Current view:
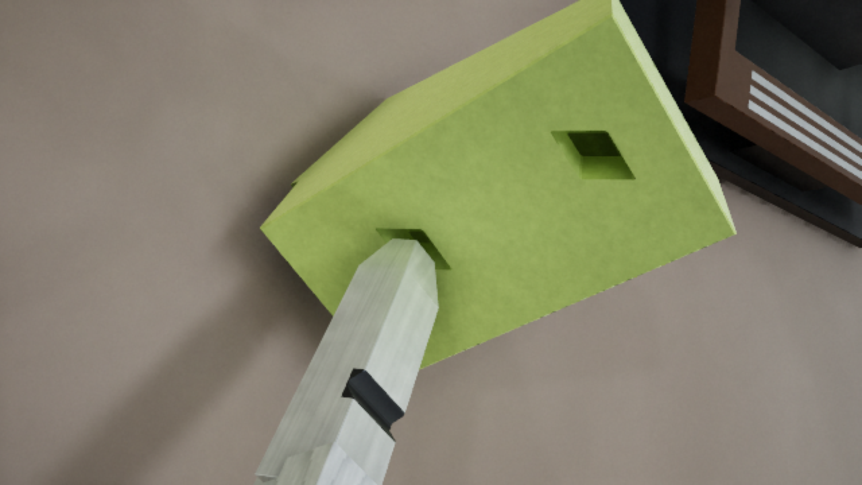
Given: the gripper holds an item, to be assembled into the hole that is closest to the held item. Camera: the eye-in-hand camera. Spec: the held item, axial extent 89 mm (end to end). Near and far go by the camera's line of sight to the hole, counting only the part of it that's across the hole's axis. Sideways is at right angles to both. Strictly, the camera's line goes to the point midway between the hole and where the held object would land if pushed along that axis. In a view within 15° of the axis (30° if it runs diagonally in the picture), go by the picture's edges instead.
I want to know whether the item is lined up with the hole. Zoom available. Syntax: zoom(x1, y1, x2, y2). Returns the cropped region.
zoom(250, 180, 550, 480)
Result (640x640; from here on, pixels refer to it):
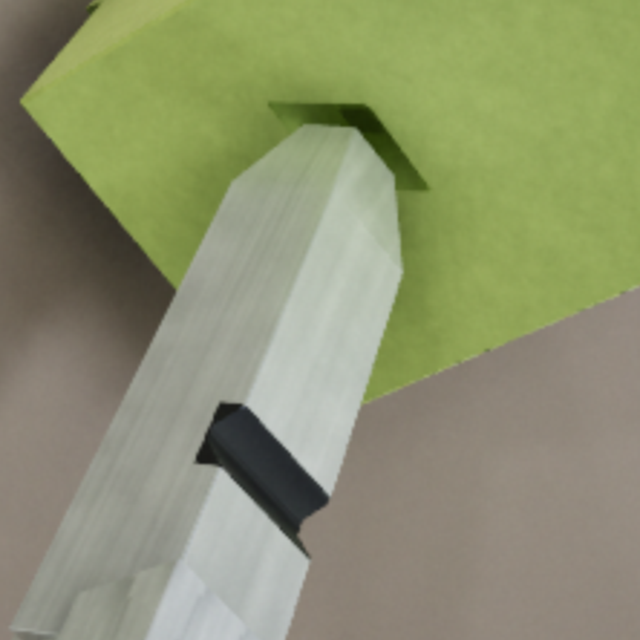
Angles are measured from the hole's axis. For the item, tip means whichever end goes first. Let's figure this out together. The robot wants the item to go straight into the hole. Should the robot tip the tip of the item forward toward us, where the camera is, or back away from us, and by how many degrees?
Back away from us, 4.9 degrees.
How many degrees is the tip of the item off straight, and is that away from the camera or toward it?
4.9°, toward the camera
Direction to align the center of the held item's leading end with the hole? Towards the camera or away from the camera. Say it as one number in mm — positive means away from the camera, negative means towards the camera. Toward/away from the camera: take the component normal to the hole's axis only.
2
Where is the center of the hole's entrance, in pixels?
(349, 147)
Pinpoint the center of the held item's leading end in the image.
(349, 149)
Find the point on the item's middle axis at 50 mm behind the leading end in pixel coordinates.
(176, 576)
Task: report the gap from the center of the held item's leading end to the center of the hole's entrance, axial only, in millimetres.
3 mm
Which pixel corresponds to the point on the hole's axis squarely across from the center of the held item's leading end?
(342, 162)
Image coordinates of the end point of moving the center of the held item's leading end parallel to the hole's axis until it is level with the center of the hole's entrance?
(356, 133)
